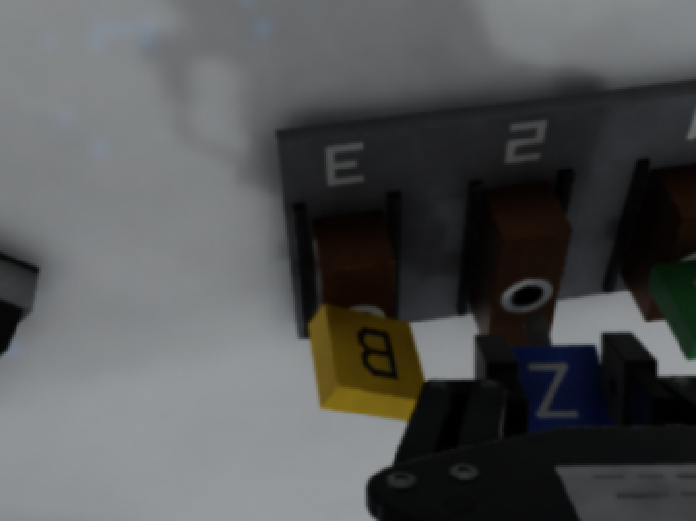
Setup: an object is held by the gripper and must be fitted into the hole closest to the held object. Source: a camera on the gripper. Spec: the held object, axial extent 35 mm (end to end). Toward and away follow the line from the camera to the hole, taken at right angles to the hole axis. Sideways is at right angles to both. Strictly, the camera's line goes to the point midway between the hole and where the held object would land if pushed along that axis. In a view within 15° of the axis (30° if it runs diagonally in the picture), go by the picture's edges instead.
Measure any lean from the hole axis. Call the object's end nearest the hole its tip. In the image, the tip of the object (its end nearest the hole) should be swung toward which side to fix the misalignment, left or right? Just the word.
left
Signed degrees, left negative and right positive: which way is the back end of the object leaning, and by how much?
-9.9°
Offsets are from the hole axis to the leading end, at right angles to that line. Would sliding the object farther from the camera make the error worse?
Yes
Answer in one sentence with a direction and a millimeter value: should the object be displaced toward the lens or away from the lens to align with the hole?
It should be displaced 2.1 mm toward the lens.
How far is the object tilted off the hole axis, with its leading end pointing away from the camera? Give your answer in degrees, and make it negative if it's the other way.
-1.8
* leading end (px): (533, 315)
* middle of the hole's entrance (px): (526, 295)
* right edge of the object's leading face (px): (543, 313)
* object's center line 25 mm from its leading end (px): (551, 406)
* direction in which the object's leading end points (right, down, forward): [-0.01, -0.71, 0.71]
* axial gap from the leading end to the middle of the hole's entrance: 5.0 mm
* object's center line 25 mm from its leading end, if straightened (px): (568, 400)
